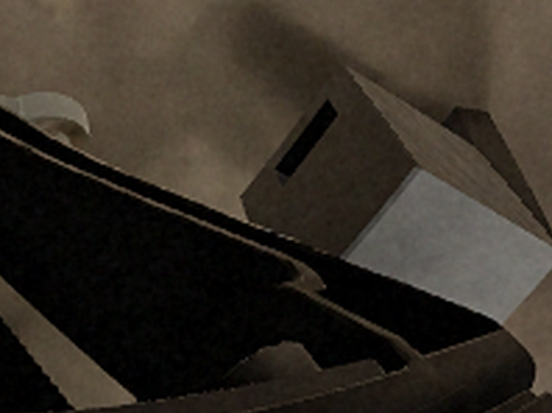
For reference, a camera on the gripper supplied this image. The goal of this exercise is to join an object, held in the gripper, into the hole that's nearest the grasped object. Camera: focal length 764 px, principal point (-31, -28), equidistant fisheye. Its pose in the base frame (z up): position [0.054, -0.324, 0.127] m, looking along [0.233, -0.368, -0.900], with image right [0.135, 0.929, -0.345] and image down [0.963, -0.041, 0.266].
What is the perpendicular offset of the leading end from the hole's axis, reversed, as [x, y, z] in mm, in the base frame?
[-11.4, 6.8, -6.5]

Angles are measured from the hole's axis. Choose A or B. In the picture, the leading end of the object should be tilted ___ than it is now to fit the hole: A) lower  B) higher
A

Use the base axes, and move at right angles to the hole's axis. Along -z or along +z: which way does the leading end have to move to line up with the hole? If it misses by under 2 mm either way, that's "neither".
-z

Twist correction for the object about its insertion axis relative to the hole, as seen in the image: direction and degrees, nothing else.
counterclockwise 15°

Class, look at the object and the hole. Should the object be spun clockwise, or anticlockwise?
anticlockwise

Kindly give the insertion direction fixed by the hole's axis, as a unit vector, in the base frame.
[0.59, 0.78, -0.20]

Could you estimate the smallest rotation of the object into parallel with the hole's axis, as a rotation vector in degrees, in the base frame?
[13, -10, -2]

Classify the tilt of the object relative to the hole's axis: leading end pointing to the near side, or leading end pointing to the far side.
Far side

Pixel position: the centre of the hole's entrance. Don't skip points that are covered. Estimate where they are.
(305, 142)

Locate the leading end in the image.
(81, 146)

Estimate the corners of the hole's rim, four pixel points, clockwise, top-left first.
(327, 98), (338, 114), (282, 187), (274, 168)

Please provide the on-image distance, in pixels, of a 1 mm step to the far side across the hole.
3.4

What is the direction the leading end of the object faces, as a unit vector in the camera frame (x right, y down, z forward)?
[0.91, 0.32, 0.28]

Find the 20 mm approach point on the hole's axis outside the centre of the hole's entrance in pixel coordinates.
(194, 81)

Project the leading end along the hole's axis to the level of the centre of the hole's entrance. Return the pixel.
(256, 233)
